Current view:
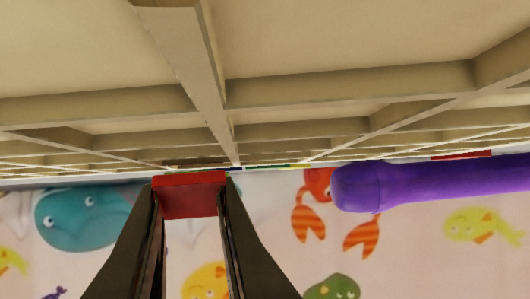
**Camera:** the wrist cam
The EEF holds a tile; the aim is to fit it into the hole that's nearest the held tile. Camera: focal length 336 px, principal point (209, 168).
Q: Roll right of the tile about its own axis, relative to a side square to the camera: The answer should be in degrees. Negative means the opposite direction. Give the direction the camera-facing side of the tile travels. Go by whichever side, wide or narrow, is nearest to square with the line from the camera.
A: -5
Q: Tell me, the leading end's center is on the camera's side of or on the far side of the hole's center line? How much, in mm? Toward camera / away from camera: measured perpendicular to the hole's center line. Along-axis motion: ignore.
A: Hard to tell from this view: somewhere between 1.0 mm to the far side and 21.0 mm to the far side. I'd look again from closer, or from another side.
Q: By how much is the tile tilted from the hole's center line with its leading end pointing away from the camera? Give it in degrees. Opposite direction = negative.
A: 32
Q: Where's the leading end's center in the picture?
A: (192, 191)
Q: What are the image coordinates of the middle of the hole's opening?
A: (190, 161)
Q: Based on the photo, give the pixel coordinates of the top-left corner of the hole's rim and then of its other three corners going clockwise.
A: (140, 161), (227, 156), (230, 161), (161, 165)
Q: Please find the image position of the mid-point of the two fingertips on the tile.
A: (191, 195)
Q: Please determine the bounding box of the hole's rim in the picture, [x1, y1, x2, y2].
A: [140, 156, 230, 165]
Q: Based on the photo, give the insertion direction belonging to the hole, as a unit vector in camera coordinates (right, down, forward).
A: [-0.05, -1.00, 0.05]
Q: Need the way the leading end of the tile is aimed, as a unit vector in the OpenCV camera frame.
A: [-0.05, -0.82, 0.58]
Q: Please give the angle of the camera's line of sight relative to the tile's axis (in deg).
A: 59°
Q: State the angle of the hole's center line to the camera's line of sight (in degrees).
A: 86°
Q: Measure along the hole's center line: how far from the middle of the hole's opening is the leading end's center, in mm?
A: 10.2 mm
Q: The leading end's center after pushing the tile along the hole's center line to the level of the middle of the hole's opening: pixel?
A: (190, 163)
